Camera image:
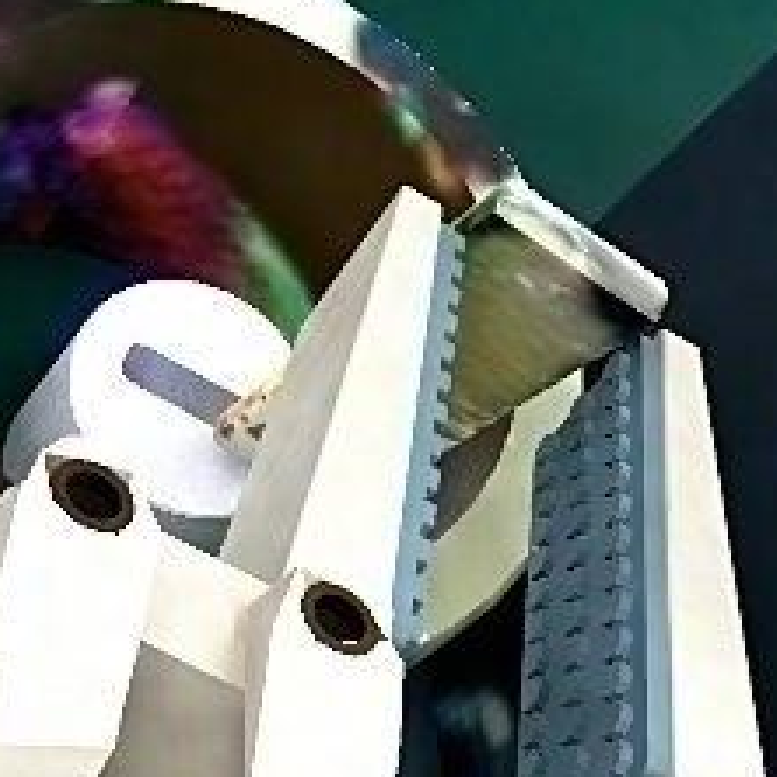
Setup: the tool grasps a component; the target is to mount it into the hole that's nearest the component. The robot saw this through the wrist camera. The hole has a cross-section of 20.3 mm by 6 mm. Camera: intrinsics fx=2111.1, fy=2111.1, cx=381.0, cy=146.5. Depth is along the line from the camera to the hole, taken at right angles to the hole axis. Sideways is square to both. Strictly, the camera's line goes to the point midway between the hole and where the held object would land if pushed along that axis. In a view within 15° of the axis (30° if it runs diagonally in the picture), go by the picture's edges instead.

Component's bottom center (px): [278, 467]
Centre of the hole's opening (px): [195, 394]
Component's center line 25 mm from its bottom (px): [354, 412]
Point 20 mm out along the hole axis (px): [257, 323]
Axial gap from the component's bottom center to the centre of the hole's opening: 2.9 mm
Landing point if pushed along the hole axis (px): [269, 476]
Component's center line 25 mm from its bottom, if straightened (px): [365, 381]
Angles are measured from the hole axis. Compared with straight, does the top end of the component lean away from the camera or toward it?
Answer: toward
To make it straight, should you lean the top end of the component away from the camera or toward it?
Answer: away
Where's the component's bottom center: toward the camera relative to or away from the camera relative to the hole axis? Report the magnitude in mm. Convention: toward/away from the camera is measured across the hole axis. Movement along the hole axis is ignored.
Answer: 1.2 mm toward
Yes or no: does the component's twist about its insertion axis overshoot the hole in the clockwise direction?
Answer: Yes
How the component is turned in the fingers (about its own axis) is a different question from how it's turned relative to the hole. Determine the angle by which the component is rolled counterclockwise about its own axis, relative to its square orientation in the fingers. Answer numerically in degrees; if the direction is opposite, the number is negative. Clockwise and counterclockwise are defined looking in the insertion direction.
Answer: -7
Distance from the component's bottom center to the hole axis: 13.9 mm
